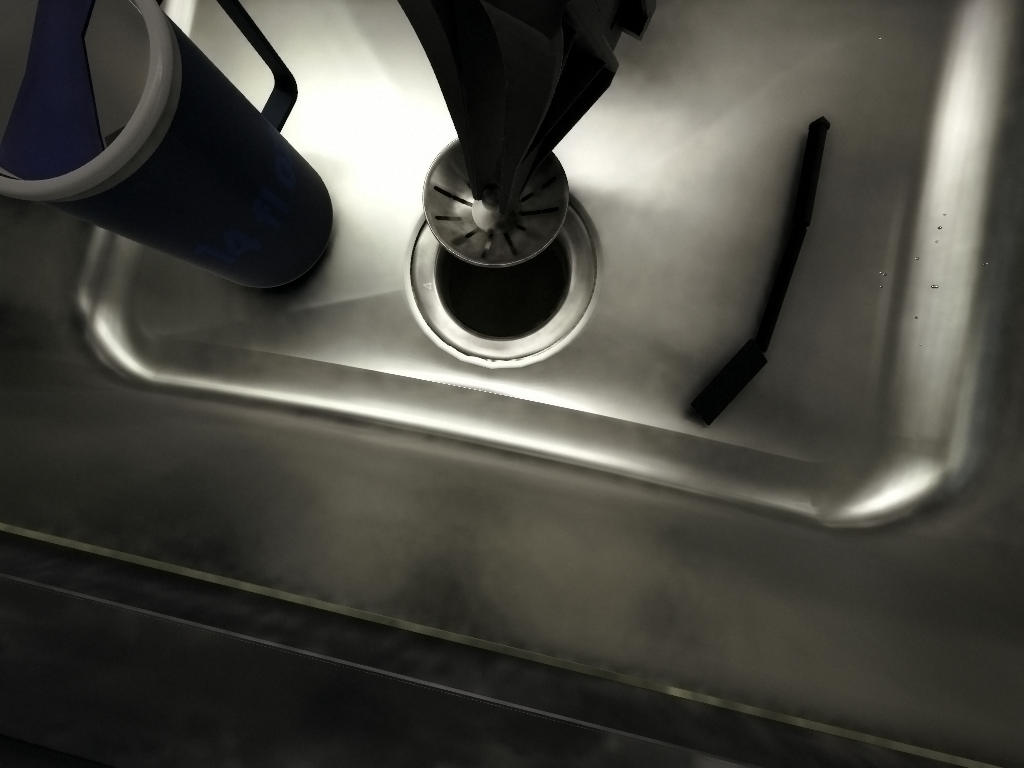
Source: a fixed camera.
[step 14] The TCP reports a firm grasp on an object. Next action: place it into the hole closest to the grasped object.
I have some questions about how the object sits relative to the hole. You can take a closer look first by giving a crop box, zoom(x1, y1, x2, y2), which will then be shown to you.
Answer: zoom(220, 10, 750, 540)
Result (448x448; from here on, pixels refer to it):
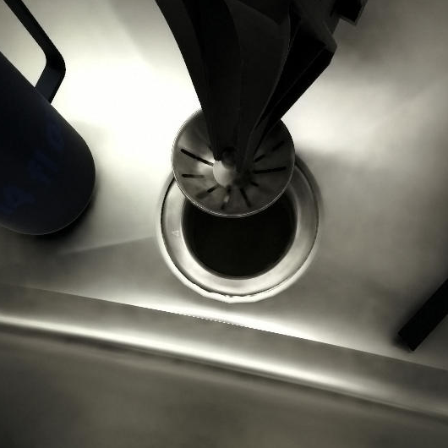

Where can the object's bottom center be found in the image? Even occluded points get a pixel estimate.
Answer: (234, 171)

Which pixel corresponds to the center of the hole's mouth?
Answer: (238, 218)

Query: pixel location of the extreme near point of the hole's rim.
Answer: (256, 297)

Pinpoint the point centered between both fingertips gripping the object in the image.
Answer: (230, 166)

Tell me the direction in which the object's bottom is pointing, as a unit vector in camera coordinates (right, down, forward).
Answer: [0.02, 0.10, 1.00]

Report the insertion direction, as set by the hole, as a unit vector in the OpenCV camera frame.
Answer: [0.06, 0.02, 1.00]

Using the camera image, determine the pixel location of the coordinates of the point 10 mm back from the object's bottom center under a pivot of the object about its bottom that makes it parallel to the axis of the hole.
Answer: (232, 163)

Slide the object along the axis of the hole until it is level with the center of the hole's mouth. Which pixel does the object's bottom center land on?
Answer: (235, 175)

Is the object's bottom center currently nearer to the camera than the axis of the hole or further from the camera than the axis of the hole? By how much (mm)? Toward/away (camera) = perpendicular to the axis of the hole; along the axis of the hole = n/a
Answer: 31.8 mm further

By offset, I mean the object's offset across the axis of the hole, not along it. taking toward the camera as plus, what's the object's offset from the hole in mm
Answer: -31.8 mm

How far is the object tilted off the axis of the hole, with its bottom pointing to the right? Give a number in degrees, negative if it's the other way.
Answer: -3.6

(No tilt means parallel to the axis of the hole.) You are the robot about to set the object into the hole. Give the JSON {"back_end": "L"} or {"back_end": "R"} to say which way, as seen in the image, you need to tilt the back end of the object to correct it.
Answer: {"back_end": "L"}

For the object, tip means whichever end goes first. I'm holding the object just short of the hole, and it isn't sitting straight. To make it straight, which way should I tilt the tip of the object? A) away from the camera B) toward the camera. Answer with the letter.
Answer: A

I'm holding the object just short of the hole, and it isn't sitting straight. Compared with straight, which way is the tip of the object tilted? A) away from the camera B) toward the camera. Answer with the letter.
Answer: B

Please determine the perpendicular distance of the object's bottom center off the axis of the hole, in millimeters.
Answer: 32.1
